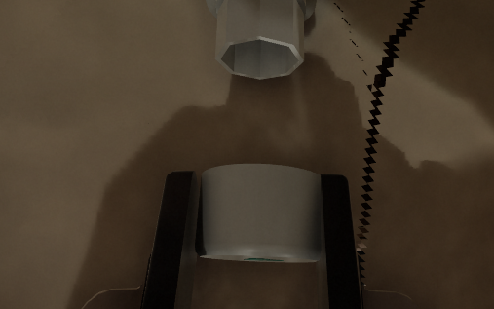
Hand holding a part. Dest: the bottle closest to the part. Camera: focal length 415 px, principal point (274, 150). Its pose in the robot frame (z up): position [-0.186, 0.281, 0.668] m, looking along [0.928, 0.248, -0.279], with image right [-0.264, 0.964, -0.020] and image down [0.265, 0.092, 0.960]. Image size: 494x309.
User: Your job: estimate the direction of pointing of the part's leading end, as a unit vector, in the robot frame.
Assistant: [0.01, 0.02, -1.00]
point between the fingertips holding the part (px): (261, 193)
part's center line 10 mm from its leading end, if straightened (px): (261, 220)
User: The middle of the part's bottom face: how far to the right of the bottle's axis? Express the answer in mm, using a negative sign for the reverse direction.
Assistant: 1.8
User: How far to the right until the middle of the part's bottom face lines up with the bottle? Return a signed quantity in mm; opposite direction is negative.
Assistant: -1.8
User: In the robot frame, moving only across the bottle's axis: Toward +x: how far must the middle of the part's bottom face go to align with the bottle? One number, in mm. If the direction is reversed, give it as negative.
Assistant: 4.3
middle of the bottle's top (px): (259, 60)
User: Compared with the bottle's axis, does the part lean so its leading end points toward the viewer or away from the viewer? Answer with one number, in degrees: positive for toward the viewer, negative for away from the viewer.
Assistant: -1
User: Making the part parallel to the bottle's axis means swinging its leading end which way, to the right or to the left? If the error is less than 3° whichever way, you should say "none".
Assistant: none
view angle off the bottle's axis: 62°
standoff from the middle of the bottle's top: 34.7 mm
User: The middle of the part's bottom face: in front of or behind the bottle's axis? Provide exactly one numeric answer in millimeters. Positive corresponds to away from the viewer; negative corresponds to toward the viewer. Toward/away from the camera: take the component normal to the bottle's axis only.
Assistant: -3.9
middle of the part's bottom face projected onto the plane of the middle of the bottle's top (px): (266, 53)
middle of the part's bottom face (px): (262, 179)
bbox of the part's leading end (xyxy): [201, 163, 324, 192]
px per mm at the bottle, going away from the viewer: 1.7
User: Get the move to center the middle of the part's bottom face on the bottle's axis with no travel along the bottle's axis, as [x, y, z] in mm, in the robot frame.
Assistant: [4.3, -0.9, 0.0]
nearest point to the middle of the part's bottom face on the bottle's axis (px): (255, 182)
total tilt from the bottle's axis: 2°
